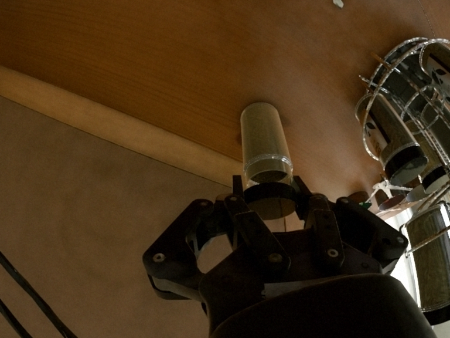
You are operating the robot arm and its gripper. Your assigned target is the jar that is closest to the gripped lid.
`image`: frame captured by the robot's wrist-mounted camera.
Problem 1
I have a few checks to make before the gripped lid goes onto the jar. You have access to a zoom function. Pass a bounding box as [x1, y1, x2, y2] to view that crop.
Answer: [220, 150, 320, 250]
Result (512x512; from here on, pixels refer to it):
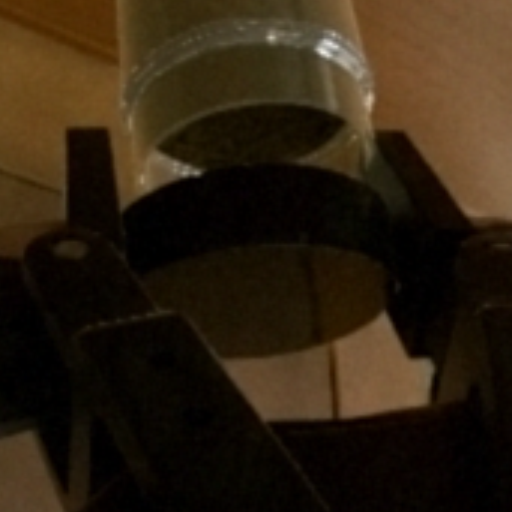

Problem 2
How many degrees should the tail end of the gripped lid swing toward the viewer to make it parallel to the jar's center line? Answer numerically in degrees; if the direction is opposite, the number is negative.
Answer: 2

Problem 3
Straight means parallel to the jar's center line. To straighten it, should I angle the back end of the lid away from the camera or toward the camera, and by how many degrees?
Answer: Toward the camera, 2 degrees

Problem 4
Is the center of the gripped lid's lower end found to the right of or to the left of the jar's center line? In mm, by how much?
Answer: left, 2.5 mm

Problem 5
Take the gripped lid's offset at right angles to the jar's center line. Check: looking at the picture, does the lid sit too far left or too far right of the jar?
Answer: Too far left
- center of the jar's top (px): (256, 173)
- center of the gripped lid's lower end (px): (248, 237)
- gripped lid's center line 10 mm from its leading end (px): (253, 295)
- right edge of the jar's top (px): (377, 156)
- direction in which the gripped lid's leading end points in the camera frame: [0.02, -0.81, 0.58]
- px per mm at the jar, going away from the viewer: 3.3
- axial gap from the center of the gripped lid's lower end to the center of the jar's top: 11.5 mm
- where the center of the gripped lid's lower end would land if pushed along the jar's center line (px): (241, 176)
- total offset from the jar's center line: 2.5 mm
